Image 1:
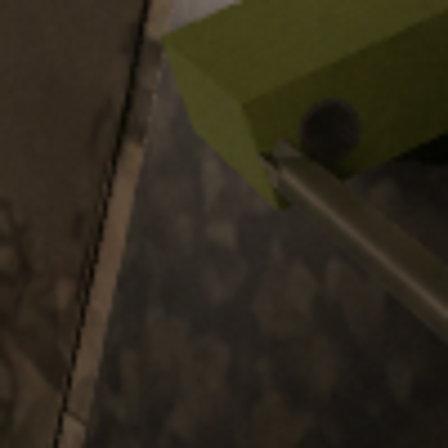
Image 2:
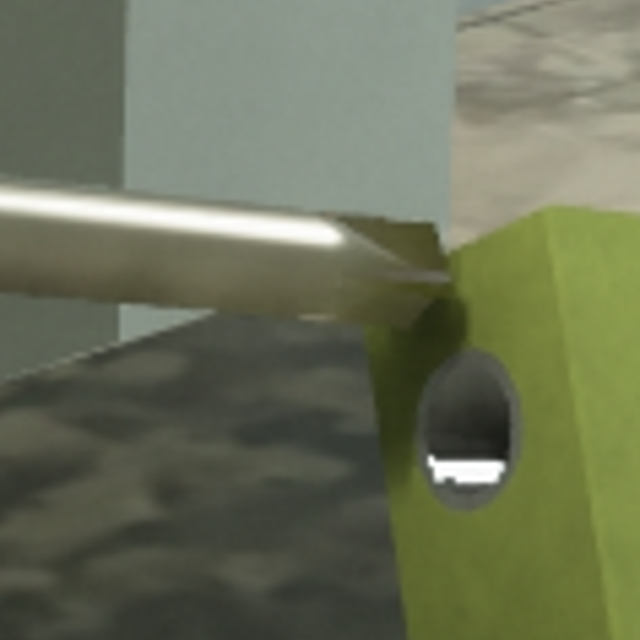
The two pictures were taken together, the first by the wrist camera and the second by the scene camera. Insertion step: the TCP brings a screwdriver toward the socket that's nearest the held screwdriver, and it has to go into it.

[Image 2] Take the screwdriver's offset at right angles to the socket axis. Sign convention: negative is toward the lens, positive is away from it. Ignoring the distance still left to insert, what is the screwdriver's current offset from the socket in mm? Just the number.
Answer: 2.5
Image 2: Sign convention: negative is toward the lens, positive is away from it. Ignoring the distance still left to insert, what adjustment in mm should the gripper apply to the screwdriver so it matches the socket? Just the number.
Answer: -2.5
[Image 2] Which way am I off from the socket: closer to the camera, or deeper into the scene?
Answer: Deeper into the scene.
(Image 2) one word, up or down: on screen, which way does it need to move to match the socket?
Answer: down
